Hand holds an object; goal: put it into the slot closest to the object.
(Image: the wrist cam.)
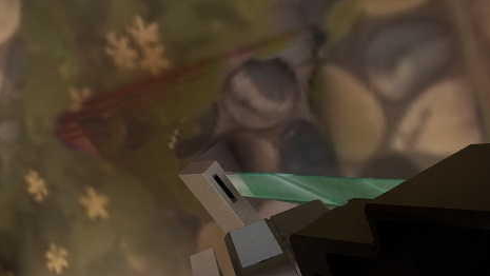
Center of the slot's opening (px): (224, 188)
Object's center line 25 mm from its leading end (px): (254, 186)
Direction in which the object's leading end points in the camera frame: [-0.39, 0.00, 0.92]
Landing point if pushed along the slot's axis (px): (231, 184)
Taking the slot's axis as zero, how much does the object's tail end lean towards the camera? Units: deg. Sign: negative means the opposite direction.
5.6
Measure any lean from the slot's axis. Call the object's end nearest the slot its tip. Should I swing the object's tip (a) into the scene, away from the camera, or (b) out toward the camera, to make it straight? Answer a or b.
b
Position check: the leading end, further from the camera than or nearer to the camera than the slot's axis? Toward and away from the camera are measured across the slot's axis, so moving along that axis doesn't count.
Further
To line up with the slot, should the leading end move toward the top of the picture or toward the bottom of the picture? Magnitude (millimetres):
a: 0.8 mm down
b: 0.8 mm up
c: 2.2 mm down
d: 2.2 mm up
c
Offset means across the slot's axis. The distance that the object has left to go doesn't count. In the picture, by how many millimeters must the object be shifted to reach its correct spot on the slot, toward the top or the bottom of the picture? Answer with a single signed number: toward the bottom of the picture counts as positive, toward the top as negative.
+2.2 mm
